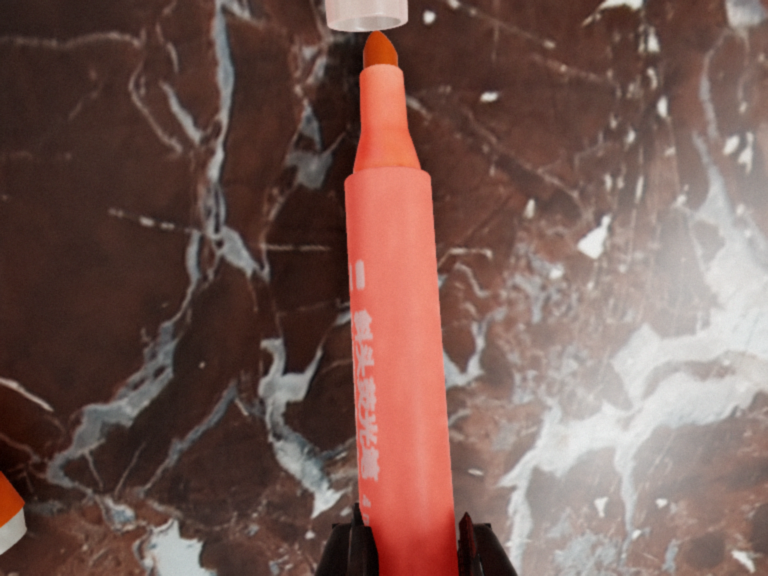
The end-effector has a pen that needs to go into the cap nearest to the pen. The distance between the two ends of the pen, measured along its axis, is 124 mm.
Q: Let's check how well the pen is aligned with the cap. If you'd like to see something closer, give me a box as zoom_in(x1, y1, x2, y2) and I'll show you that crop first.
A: zoom_in(280, 0, 490, 210)
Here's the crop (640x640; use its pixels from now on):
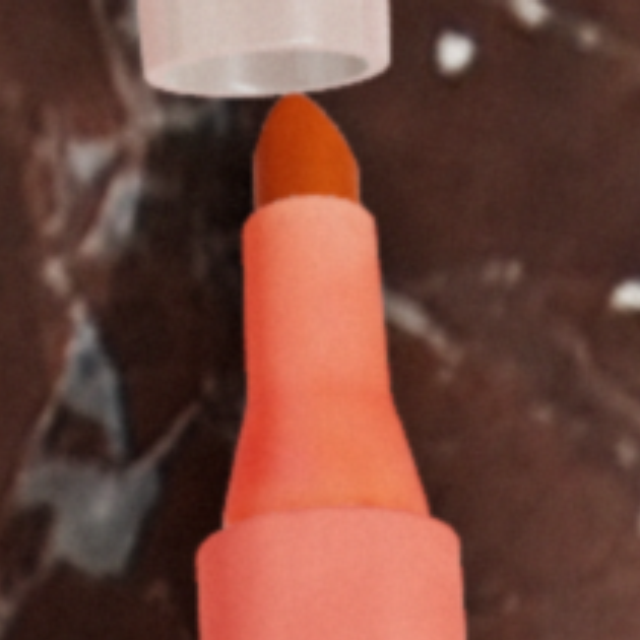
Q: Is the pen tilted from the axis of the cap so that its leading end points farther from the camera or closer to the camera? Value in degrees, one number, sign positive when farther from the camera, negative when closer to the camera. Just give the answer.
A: +21
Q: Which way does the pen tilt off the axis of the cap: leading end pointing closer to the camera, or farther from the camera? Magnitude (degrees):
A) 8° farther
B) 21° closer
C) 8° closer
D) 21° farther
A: D
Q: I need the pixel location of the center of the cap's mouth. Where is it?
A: (267, 72)
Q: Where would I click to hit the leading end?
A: (301, 113)
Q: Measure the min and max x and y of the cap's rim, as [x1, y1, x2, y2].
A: [170, 51, 363, 92]
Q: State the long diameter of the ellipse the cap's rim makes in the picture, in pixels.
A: 193 px
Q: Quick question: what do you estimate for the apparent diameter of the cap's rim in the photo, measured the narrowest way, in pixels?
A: 39 px
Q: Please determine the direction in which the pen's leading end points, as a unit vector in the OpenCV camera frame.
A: [-0.06, -0.99, 0.13]
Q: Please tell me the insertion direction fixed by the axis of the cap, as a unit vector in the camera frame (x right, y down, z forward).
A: [-0.06, -0.97, -0.23]
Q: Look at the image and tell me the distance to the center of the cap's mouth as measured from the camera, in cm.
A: 11.6 cm
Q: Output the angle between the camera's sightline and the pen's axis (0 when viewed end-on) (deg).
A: 60°
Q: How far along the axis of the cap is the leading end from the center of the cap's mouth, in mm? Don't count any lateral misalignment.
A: 2.4 mm
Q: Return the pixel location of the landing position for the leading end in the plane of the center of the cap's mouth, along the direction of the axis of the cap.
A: (299, 69)
